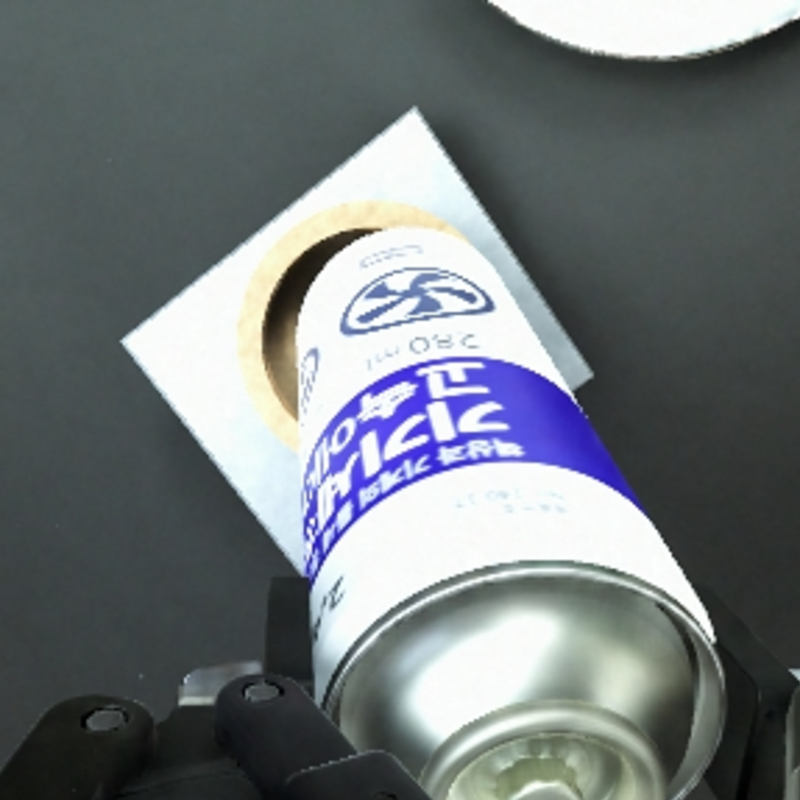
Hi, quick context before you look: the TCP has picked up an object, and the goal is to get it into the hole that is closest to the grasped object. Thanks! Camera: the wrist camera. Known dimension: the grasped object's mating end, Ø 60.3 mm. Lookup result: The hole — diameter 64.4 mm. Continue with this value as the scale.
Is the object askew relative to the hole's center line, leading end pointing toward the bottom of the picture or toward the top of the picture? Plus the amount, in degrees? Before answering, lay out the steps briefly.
Leading end at (402, 331)
50 mm back along its center line: (423, 402)
If it were straight, that would be at (417, 338)
The difference has a component of 64.2 px toward the bottom of the picture
At about 4.24 px/mm, that's 64.2 / 4.24 = 15.1 mm
Its rear end leans asin(15.1 / 50) = 18° that way, so its leading end points toward the top of the picture
So: 18 deg up
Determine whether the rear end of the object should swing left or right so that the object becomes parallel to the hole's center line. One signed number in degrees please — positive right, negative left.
-2
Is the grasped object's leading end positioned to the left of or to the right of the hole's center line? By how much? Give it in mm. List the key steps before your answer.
Leading end at (402, 331), hole at (370, 341)
Gap along the axis ≈ 9.0 mm
Pushed straight in, it lands at (400, 329)
Its miss has a component of 29.6 px right
Scale that way ≈ 3.4 px/mm
Offset = 29.6 / 3.4 = 8.7 mm
So: 8.7 mm right
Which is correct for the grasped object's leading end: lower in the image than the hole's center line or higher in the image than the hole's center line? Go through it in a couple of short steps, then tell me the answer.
Leading end at (402, 331), hole at (370, 341)
Gap along the axis ≈ 9.0 mm
Pushed straight in, it lands at (400, 329)
Its miss has a component of 11.9 px toward the top of the picture
Scale that way ≈ 3.47 px/mm
Offset = 11.9 / 3.47 = 3.4 mm
So: Higher
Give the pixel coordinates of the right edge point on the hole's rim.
(479, 341)
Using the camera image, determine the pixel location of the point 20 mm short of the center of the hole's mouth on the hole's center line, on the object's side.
(373, 345)
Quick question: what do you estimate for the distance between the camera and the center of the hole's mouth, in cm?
29.7 cm
